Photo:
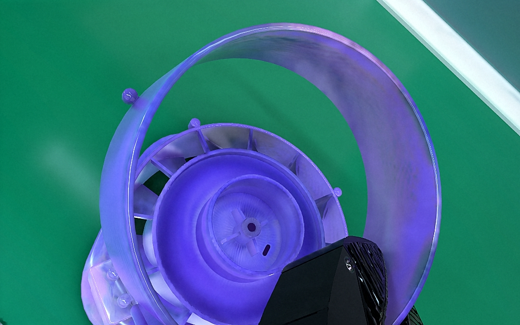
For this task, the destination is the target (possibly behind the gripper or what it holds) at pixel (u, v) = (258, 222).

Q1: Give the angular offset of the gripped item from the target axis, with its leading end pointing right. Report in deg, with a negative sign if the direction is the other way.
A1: -3
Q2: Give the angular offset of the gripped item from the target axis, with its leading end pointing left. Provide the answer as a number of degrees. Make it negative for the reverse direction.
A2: 3
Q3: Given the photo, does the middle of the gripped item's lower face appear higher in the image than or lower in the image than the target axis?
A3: Higher
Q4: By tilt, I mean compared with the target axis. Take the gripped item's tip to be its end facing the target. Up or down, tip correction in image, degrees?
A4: Down 18°
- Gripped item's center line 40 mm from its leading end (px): (297, 197)
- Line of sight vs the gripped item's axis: 23 degrees
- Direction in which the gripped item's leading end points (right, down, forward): [-0.40, 0.06, 0.91]
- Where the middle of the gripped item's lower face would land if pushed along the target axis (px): (238, 208)
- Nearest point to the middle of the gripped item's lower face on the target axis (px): (275, 211)
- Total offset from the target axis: 11.8 mm
